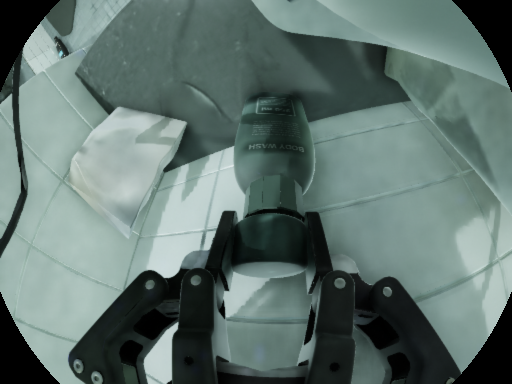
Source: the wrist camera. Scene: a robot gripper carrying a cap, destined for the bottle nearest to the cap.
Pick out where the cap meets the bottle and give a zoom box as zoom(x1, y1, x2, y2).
zoom(210, 200, 340, 330)
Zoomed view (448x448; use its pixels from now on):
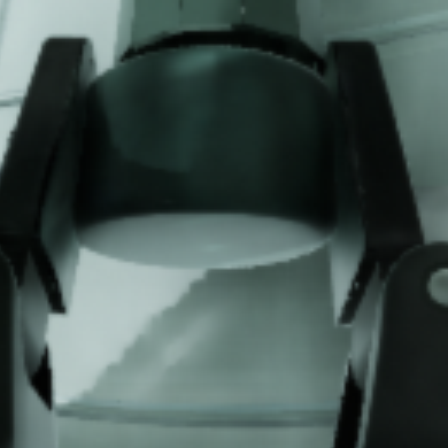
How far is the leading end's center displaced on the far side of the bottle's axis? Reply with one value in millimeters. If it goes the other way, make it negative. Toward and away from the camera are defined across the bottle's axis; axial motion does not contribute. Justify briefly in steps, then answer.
Leading end at [209, 99], bottle at [220, 81]
Gap along the axis ≈ 1.9 mm
Pushed straight on, it lands at [209, 88]
Its miss has a component of 7.0 px away from the camera
Scale that way ≈ 2.99 px/mm
Offset = 7.0 / 2.99 = 2.3 mm
Answer: 2.3
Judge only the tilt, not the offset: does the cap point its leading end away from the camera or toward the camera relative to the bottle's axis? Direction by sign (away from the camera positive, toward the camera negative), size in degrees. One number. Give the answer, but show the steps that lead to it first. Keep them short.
Leading end at [209, 99]
20 mm back along its center line: [206, 222]
If it were straight, that would be at [207, 223]
The difference has a component of 0.4 px toward the camera
At about 1.86 px/mm, that's 0.4 / 1.86 = 0.2 mm
Its rear end leans asin(0.2 / 20) = 1° that way, so its leading end points away from the camera
Answer: 1
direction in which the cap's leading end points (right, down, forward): [0.06, -0.79, 0.62]
